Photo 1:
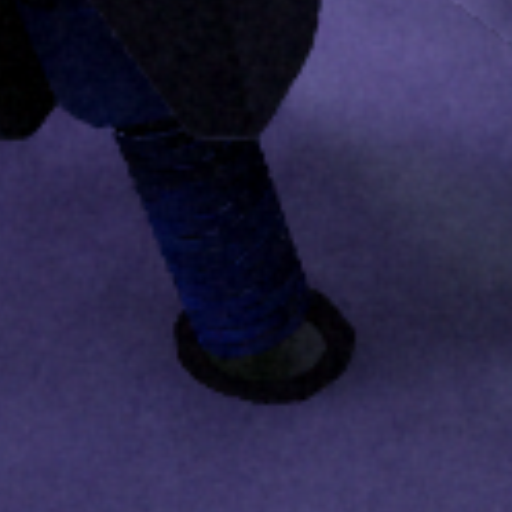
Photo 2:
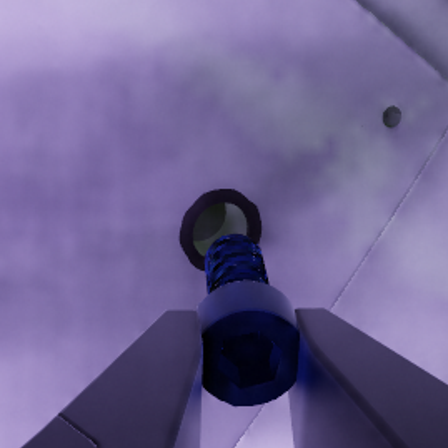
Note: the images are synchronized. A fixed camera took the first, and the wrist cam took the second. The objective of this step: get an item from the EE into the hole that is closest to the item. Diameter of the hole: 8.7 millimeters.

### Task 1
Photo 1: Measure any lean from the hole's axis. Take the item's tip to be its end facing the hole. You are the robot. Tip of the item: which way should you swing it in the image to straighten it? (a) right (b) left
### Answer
b
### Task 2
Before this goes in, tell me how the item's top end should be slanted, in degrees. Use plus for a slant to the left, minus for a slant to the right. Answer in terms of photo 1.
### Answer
-17.6°
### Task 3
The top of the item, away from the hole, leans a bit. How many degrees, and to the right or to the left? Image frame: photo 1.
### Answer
17.6° to the left
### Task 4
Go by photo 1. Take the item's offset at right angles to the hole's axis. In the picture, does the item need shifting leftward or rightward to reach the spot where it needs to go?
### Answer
It needs shifting rightward.
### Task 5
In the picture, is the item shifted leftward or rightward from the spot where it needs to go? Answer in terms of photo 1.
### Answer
It's shifted leftward.
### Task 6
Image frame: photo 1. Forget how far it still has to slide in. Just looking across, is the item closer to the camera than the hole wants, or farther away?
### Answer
closer
